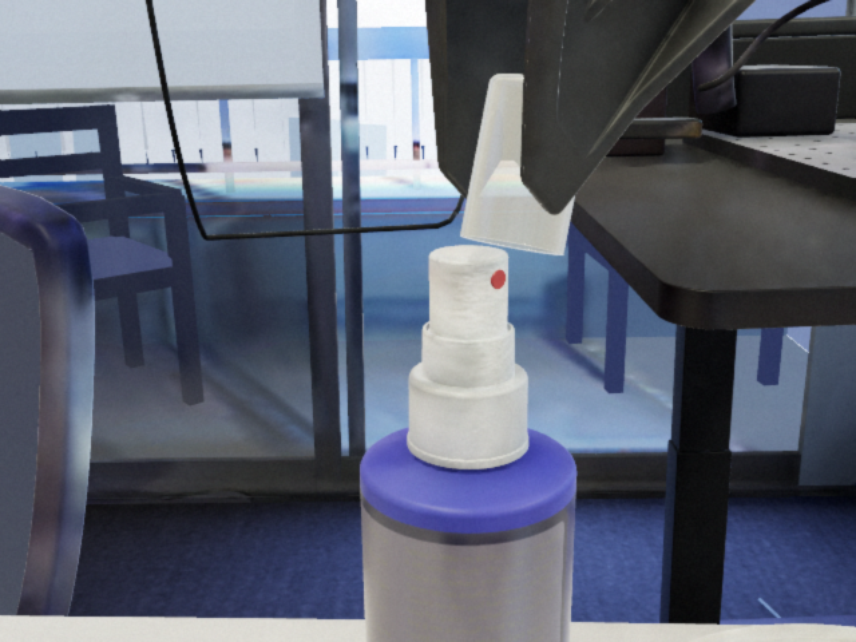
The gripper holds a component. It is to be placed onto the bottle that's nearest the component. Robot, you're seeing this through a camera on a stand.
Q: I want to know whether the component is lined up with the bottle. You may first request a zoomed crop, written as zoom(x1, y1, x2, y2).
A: zoom(380, 70, 710, 400)
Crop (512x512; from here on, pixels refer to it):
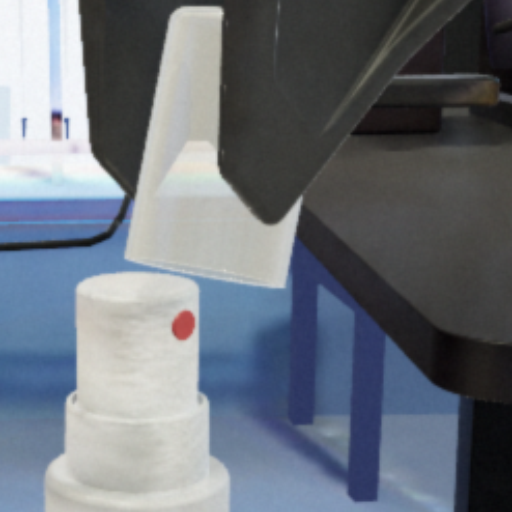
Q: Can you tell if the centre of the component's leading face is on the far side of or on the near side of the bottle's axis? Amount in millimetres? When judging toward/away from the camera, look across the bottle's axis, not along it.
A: Near side, 5.7 mm
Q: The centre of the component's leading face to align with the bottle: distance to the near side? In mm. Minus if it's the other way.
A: -5.7
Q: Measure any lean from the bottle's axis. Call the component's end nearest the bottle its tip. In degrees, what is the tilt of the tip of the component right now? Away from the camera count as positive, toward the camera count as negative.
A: -8.8°
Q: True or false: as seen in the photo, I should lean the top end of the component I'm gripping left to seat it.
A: True
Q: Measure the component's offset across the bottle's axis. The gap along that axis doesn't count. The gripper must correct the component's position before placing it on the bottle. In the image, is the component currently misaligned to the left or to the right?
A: To the right
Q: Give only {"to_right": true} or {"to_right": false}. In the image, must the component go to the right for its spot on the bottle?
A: {"to_right": false}
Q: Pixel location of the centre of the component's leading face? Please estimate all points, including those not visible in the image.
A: x=204, y=272
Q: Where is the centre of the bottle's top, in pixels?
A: x=137, y=283
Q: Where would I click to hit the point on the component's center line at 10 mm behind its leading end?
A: x=217, y=199
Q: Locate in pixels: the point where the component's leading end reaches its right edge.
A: x=284, y=287
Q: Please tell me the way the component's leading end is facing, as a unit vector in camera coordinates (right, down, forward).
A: [-0.17, 0.97, 0.15]
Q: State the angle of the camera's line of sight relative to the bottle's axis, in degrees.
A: 77.6°
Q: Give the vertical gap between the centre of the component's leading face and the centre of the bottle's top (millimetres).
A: 2.7 mm
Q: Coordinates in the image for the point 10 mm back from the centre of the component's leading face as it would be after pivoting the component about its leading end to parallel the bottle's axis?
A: x=204, y=199
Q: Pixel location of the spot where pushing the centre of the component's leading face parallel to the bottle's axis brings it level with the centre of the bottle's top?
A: x=203, y=292
